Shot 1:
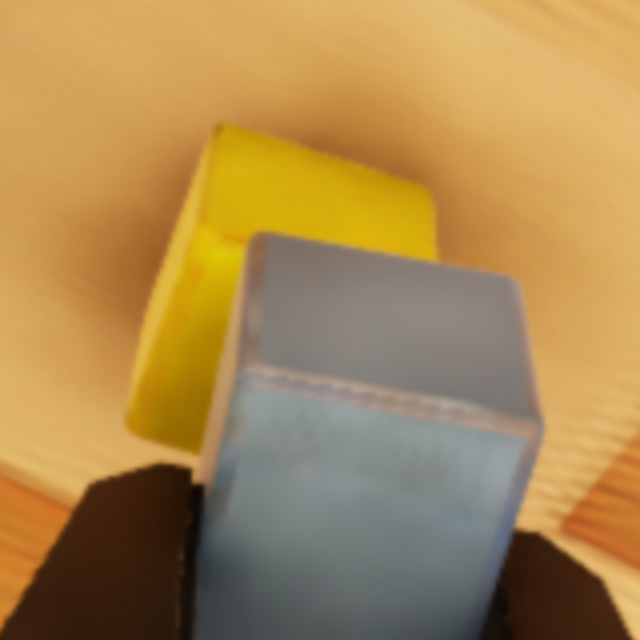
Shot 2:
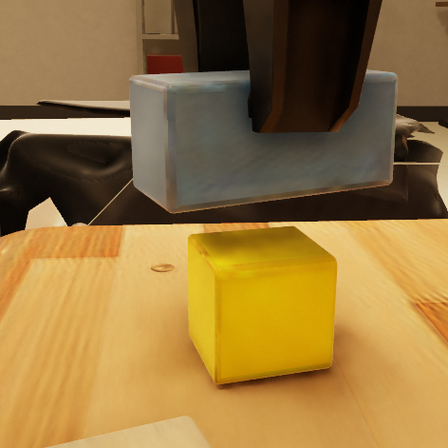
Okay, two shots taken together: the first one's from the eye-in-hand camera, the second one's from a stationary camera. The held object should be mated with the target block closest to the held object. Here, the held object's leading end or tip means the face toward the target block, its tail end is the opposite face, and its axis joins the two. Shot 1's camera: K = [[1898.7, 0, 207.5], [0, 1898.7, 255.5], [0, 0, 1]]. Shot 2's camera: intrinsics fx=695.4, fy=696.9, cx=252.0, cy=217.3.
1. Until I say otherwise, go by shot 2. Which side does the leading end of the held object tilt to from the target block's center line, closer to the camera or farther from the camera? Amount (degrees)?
0°

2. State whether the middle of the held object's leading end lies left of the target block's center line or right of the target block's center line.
right

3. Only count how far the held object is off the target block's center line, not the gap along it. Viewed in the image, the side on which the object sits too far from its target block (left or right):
Right

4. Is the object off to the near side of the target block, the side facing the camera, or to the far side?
far

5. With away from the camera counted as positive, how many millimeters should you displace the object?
-8.5 mm

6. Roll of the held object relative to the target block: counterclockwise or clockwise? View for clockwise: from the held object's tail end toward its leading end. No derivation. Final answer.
counterclockwise

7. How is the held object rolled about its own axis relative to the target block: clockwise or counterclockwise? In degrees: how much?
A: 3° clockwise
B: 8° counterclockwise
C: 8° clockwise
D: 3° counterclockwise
B

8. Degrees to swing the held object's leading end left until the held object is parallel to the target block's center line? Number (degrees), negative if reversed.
1
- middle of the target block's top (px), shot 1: x=277, y=373
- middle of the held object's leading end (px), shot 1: x=328, y=480
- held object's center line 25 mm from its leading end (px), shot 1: x=327, y=626
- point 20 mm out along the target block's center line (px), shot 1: x=269, y=476
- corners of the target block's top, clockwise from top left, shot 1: x=198, y=227, x=443, y=305, x=349, y=509, x=119, y=438
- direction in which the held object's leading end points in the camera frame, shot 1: [0.06, -0.48, 0.88]
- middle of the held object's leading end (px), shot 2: x=263, y=187
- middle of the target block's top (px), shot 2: x=259, y=244
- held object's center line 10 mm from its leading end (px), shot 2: x=263, y=148
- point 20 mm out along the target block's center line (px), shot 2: x=260, y=165
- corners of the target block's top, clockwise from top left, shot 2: x=185, y=232, x=295, y=223, x=340, y=257, x=214, y=269
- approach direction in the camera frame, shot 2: [-0.02, 0.96, 0.28]
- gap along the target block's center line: 12.6 mm
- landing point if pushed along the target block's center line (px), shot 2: x=262, y=234
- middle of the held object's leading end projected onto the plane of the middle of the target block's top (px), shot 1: x=330, y=417

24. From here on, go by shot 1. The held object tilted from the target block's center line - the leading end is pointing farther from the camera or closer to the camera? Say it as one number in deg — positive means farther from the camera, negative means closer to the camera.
1
